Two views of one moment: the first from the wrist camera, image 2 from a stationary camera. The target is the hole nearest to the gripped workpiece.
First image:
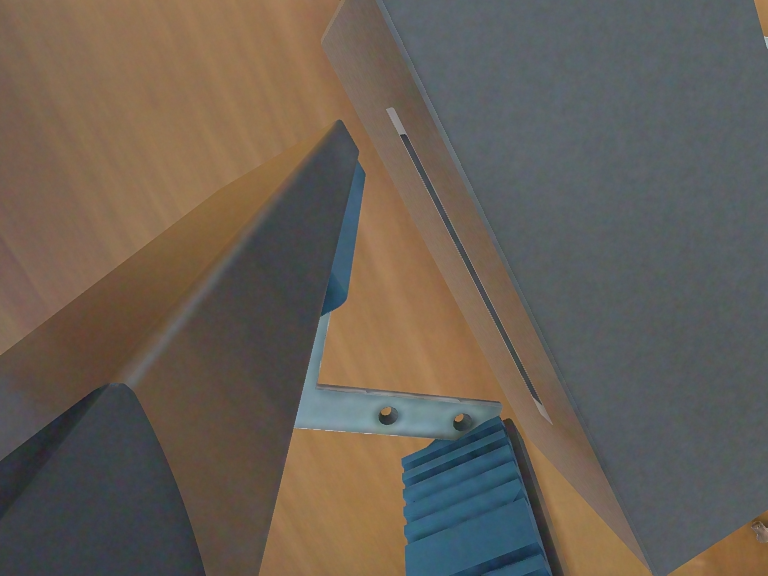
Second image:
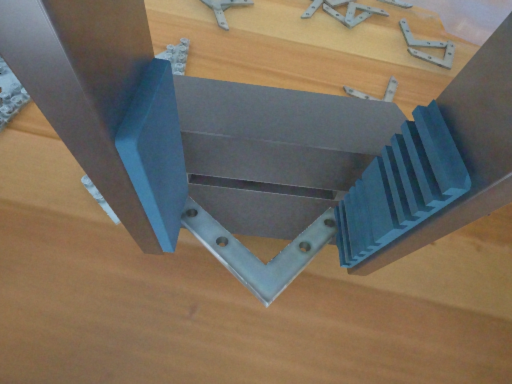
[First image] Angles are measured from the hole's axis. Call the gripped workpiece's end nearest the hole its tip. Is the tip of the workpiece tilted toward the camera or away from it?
toward
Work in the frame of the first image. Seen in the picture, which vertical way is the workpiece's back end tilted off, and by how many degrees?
Down, 4°
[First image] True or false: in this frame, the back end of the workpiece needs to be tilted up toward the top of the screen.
True
